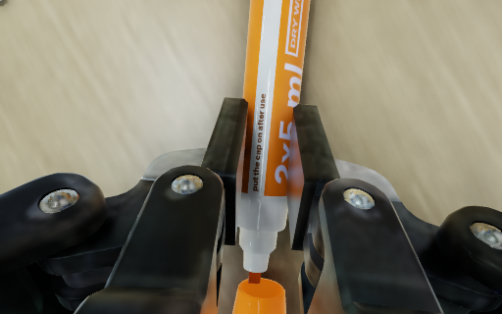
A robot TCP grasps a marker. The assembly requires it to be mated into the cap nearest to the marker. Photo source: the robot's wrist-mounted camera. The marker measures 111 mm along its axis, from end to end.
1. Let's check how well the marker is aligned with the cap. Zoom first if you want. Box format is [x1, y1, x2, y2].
[160, 144, 330, 314]
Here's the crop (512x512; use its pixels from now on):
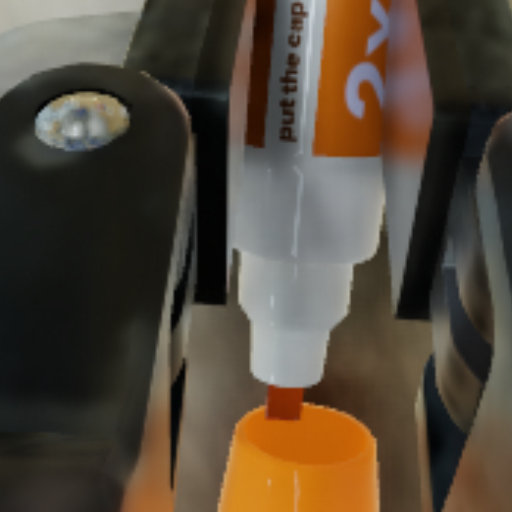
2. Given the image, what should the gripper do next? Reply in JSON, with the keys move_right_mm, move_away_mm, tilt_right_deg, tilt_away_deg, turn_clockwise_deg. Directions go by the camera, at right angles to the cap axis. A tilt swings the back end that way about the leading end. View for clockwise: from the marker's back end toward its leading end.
{"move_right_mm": 2.6, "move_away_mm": 2.0, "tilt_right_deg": 0, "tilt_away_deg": 0, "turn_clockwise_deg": 0}
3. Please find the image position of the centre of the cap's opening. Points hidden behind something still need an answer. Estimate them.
(305, 433)
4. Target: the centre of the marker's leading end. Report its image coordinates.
(280, 426)
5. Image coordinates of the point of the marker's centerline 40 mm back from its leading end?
(316, 39)
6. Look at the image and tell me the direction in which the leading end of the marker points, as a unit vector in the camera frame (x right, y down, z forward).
[-0.09, 1.00, 0.02]
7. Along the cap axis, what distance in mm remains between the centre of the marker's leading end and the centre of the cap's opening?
1.3 mm
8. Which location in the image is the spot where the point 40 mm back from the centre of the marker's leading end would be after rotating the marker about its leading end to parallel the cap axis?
(315, 39)
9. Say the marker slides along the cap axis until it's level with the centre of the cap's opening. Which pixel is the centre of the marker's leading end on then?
(279, 439)
